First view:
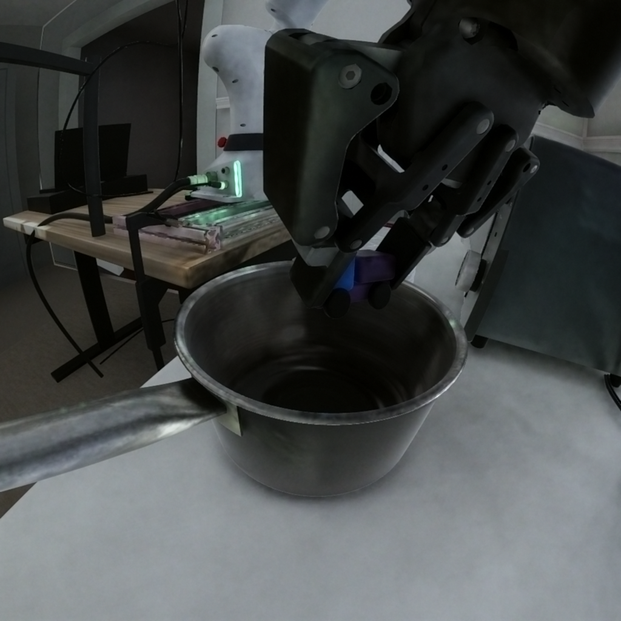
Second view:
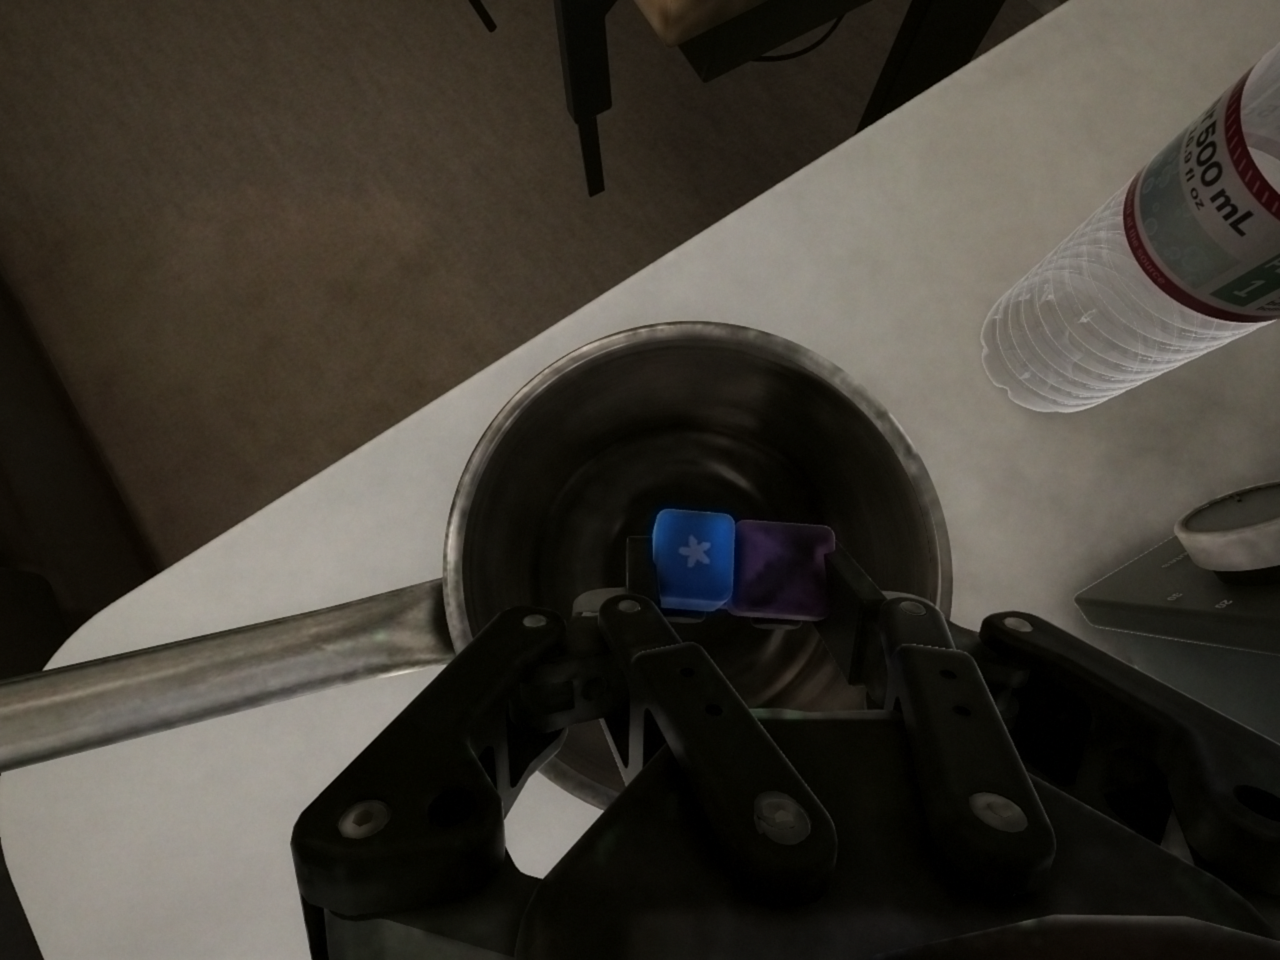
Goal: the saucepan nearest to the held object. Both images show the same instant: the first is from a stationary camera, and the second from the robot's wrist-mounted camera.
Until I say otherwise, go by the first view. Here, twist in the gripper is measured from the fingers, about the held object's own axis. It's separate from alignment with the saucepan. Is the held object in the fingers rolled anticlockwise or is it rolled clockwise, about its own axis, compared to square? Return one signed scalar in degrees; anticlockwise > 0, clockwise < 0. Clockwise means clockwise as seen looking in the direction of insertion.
-4

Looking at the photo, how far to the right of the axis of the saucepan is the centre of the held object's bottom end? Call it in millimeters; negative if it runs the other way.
11.6

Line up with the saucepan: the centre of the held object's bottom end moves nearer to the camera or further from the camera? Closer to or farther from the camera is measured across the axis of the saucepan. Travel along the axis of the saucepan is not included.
further

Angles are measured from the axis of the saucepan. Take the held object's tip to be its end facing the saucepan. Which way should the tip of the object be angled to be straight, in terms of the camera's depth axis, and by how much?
Away from the camera, 9°

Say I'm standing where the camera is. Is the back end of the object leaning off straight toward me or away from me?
Away

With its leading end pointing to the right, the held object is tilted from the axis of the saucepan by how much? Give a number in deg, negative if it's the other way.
3

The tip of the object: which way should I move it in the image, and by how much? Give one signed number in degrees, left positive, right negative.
3°

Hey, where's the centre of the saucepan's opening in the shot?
(323, 309)

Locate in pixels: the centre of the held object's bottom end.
(345, 307)

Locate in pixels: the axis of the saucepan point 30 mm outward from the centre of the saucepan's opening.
(327, 256)

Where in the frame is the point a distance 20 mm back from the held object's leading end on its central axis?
(347, 269)

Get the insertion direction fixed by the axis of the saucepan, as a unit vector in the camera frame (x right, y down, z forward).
[-0.05, 0.88, 0.48]

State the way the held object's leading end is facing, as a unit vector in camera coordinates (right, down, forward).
[-0.02, 0.94, 0.33]

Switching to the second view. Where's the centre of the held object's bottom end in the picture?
(724, 581)

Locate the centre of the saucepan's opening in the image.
(695, 554)

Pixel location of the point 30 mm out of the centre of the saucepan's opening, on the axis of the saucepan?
(703, 544)

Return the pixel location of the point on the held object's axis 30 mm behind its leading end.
(745, 558)

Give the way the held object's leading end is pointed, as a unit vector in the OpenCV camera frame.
[-0.05, 0.35, 0.93]

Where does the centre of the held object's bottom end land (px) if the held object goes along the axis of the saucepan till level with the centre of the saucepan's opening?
(723, 582)

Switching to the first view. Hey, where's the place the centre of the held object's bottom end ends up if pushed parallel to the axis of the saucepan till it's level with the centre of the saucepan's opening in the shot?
(344, 312)

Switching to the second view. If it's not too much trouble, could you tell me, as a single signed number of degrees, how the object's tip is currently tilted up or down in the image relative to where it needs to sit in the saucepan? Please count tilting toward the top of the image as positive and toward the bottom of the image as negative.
-9°

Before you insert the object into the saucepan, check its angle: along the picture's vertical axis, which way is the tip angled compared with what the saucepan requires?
Down

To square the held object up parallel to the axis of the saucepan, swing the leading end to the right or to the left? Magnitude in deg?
right, 4°

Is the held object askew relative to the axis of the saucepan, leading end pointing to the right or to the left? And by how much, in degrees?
left, 4°
